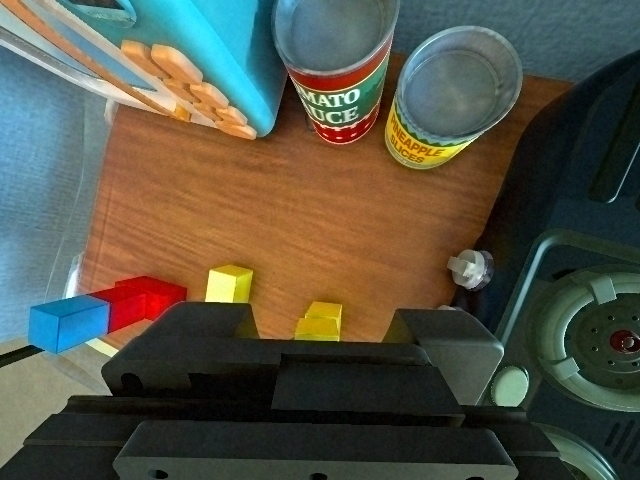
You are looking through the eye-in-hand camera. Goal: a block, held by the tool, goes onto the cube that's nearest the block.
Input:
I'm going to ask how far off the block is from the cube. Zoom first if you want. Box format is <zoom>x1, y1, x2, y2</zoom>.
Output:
<zoom>270, 300, 370, 400</zoom>
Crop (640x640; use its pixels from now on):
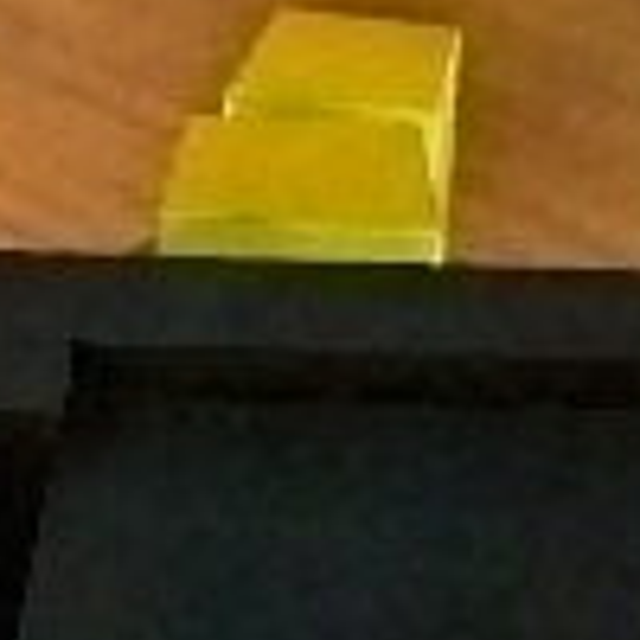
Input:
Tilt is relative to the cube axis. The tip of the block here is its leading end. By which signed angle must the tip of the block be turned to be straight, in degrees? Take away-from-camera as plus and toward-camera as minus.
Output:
-8°
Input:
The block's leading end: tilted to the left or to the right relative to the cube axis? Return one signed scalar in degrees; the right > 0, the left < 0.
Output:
-9
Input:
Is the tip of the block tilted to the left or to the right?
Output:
The tip is tilted to the left.
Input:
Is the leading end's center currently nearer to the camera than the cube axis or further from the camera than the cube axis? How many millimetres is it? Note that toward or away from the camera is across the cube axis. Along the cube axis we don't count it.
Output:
further, 1 mm
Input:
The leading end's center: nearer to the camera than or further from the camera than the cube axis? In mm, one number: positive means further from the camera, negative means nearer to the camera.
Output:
1
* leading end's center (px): x=298, y=231
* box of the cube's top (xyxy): [215, 83, 442, 333]
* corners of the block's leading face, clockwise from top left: x=183, y=112, x=423, y=122, x=414, y=351, x=172, y=342
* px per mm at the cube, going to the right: 7.7
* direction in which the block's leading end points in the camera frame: [-0.01, 0.04, 1.00]
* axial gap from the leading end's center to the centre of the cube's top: 6 mm
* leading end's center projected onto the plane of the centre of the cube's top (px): x=307, y=207
